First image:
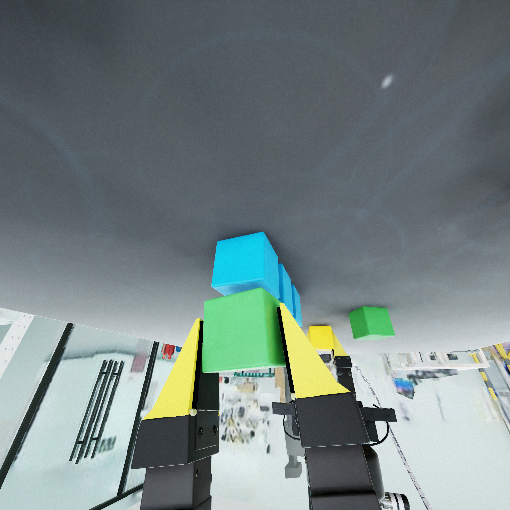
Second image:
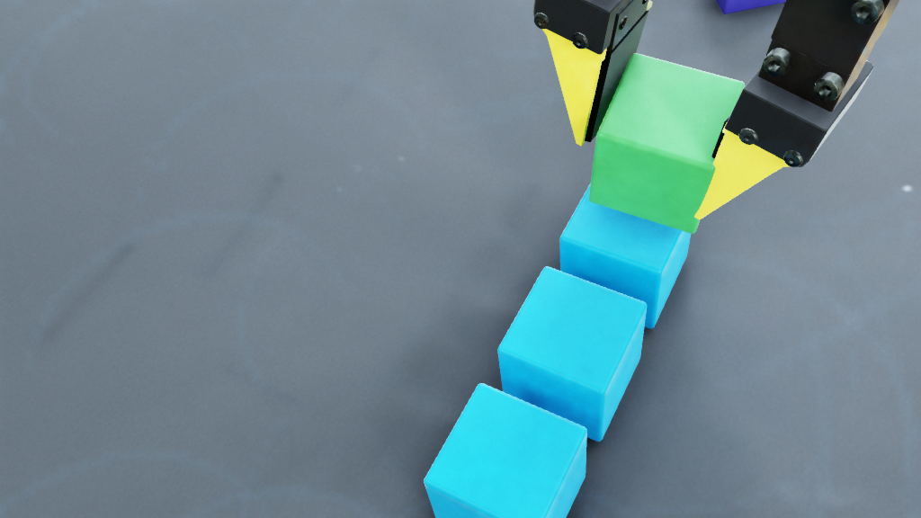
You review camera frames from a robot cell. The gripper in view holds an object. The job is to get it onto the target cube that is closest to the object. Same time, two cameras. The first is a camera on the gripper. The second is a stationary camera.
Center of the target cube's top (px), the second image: [629, 216]

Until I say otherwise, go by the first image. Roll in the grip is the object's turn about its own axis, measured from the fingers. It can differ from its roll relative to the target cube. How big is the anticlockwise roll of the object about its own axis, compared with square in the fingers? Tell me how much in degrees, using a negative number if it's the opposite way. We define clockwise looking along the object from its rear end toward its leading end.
12
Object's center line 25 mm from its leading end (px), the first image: [249, 356]
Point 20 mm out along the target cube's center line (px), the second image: [633, 169]

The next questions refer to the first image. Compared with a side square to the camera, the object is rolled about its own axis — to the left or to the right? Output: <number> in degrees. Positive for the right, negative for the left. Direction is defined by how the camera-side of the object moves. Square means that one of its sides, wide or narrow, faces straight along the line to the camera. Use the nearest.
-26
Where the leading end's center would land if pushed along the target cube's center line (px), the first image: [247, 286]
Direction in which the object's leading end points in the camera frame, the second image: [0.05, 0.52, 0.86]
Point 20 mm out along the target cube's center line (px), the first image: [246, 330]

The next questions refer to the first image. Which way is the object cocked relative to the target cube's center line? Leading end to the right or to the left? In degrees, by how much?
Left, 5°

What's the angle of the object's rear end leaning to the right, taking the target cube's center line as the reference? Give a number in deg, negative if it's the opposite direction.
5
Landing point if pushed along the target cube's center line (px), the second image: [654, 196]
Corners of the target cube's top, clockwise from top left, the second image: [599, 163], [699, 194], [661, 274], [557, 238]
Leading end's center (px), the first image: [246, 301]
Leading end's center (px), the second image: [656, 177]
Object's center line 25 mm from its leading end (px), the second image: [669, 119]
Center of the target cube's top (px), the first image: [247, 293]

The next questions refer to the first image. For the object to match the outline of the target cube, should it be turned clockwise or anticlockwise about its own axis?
Clockwise

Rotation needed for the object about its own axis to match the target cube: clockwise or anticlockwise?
Clockwise
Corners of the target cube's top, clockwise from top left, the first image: [209, 287], [264, 279], [280, 299], [234, 304]

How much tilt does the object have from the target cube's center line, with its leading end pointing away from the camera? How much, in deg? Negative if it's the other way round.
-1

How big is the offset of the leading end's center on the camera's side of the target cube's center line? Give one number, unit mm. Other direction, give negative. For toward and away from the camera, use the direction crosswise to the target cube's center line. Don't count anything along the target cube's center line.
10.3

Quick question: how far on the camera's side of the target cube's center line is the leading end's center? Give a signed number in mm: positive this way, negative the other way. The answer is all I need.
10.3
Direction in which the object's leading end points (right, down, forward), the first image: [-0.08, -0.87, 0.49]

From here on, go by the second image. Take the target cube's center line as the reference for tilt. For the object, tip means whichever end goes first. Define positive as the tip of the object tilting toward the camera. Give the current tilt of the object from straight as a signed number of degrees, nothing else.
-4

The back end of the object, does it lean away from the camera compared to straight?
No
